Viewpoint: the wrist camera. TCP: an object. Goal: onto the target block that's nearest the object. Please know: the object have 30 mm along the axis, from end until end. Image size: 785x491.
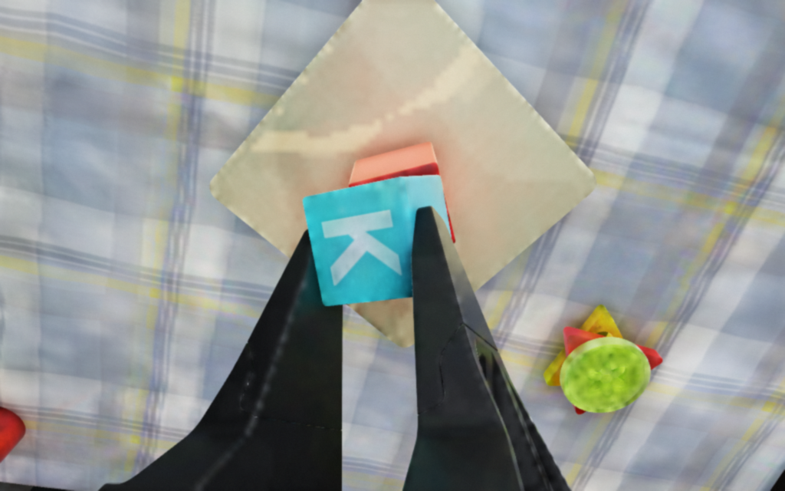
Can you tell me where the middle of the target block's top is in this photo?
(403, 215)

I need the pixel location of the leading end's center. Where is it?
(404, 230)

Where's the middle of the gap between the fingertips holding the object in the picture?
(369, 225)

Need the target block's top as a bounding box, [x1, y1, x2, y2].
[346, 161, 456, 265]

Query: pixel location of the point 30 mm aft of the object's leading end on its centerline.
(360, 245)

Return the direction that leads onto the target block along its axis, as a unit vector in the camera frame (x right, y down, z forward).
[0.01, -0.41, 0.91]

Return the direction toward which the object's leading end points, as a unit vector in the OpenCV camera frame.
[0.38, -0.14, 0.91]

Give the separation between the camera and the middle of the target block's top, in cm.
16.8 cm

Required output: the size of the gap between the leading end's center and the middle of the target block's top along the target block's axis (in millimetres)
14 mm

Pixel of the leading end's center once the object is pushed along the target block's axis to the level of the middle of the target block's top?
(403, 214)

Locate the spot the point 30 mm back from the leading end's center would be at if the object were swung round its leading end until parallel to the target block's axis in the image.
(406, 277)

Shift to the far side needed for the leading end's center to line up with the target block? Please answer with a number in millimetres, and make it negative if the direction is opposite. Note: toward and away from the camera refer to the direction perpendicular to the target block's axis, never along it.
0

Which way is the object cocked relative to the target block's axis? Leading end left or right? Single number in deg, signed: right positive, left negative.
22

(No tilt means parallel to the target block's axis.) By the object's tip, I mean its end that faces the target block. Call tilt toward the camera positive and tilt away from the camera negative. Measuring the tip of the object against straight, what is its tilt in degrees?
-16°

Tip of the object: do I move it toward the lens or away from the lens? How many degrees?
Toward the lens, 16°
